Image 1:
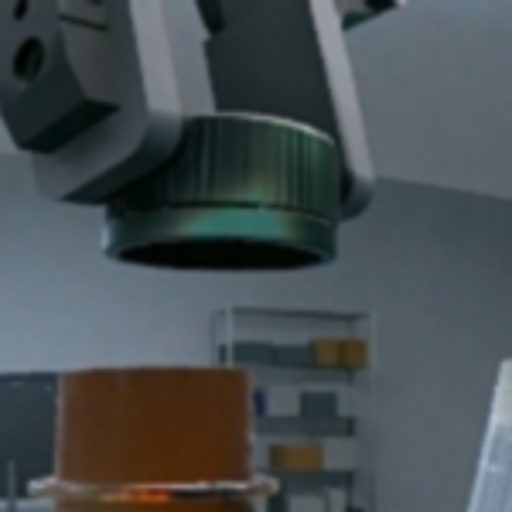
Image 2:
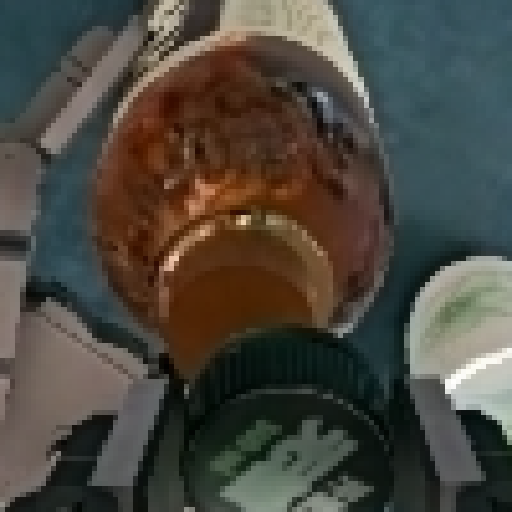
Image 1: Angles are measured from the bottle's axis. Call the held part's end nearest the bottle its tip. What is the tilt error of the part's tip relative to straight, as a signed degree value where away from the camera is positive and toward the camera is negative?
+2°
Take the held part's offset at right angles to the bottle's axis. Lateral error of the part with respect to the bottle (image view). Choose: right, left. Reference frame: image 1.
Right
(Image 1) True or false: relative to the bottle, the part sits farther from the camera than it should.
True
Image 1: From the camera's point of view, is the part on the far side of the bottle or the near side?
The far side
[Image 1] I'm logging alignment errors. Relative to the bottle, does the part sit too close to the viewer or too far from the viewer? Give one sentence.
It sits too far from the viewer.
